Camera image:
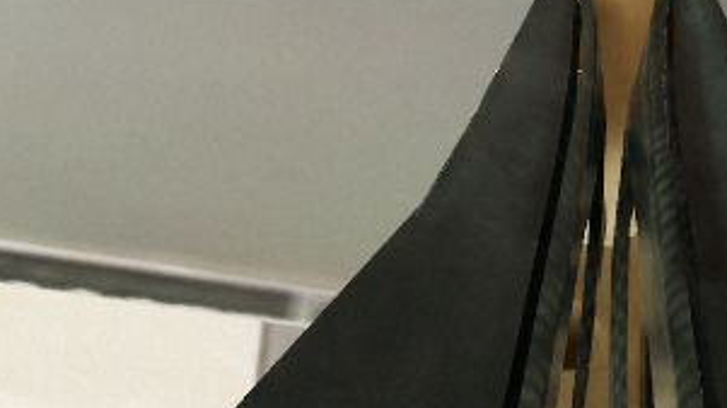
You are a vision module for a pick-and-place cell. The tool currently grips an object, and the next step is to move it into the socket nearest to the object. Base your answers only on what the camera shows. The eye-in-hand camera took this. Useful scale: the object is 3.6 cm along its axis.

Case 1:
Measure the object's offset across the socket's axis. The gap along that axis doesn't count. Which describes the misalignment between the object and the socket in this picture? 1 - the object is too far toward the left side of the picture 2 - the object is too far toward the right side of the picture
2

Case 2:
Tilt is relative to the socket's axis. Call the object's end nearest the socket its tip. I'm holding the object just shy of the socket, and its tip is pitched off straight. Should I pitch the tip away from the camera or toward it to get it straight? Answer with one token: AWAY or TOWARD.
AWAY

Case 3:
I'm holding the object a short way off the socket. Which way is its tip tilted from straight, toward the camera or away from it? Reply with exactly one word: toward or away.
toward

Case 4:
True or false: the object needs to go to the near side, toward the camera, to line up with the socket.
True
